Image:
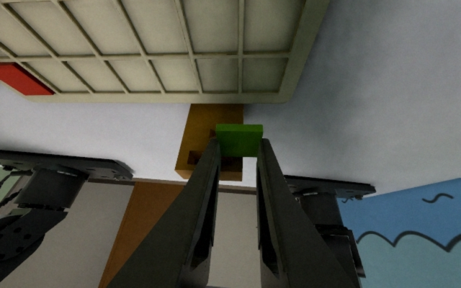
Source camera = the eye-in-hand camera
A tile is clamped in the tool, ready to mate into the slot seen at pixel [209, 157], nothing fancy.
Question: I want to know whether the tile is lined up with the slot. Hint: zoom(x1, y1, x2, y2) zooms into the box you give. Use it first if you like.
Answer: zoom(160, 60, 330, 230)
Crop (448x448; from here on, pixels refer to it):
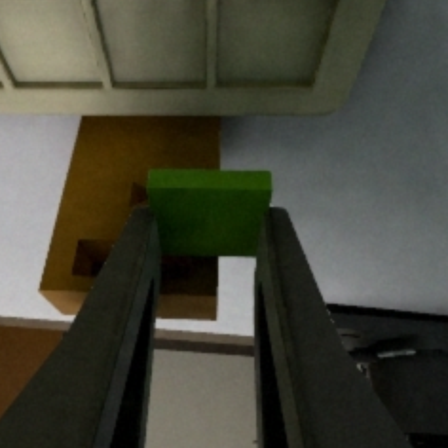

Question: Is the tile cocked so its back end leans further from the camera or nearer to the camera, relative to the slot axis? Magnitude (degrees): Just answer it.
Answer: Further, 7°

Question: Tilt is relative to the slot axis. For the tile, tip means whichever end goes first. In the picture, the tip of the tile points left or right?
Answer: left

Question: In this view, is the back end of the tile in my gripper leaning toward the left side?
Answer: No
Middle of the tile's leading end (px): (207, 247)
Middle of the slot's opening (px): (131, 258)
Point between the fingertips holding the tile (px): (208, 219)
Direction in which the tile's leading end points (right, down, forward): [0.03, 0.60, 0.80]
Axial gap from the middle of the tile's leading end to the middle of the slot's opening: 4.0 mm
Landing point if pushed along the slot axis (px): (208, 254)
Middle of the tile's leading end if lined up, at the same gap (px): (128, 252)
